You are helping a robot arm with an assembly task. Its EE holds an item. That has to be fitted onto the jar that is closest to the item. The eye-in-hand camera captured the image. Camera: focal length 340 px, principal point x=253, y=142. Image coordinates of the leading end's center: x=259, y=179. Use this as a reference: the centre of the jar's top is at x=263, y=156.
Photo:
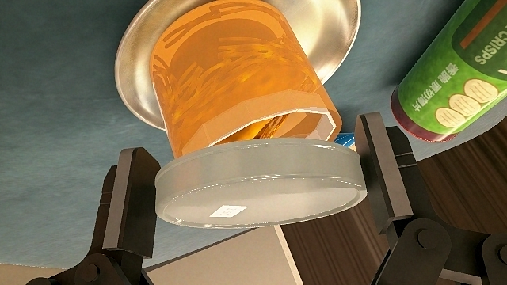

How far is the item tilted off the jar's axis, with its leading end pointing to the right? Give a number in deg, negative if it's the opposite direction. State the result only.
+15
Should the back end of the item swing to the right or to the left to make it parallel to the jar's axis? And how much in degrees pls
right, 15°
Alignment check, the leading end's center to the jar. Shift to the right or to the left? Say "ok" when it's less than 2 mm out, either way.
right
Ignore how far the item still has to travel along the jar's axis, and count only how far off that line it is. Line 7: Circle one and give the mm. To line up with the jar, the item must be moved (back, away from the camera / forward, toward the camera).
Back, away from the camera, 19 mm
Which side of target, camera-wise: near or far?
Near.
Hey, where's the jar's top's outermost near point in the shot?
x=251, y=122
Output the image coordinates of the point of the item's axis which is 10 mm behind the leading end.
x=261, y=202
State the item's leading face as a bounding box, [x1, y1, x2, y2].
[155, 137, 361, 204]
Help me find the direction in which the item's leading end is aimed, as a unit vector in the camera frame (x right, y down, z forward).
[-0.08, -0.91, 0.40]
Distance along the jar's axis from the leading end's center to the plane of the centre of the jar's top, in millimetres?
16 mm
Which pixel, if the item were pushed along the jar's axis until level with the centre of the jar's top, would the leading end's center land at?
x=246, y=146
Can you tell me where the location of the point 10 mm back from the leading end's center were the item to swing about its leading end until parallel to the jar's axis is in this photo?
x=267, y=200
